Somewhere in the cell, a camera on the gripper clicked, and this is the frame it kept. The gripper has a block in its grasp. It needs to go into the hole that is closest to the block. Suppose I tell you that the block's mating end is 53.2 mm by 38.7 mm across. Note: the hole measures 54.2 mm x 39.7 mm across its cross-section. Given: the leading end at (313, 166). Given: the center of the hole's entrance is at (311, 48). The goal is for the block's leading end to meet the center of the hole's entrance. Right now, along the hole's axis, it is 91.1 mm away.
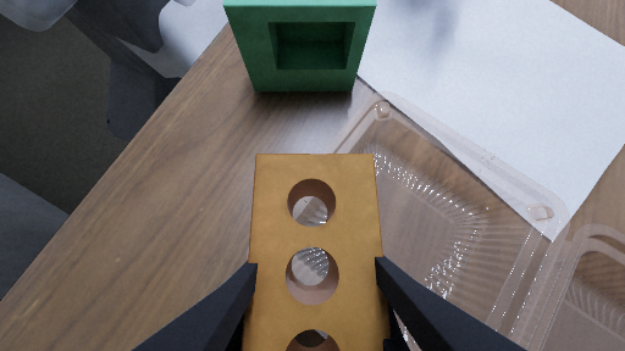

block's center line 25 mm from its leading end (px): (314, 214)
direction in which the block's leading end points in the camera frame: [-0.01, -0.96, 0.29]
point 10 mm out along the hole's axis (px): (311, 60)
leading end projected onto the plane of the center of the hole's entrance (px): (310, 32)
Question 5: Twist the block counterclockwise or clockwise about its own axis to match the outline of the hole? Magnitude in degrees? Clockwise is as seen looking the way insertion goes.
1° counterclockwise
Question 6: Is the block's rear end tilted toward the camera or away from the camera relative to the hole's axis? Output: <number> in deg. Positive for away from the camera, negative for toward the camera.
-1
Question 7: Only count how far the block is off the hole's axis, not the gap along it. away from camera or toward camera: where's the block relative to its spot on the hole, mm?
toward camera, 12.6 mm
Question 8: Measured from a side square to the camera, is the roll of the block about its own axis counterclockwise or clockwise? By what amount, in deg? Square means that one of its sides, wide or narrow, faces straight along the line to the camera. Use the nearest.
2° clockwise
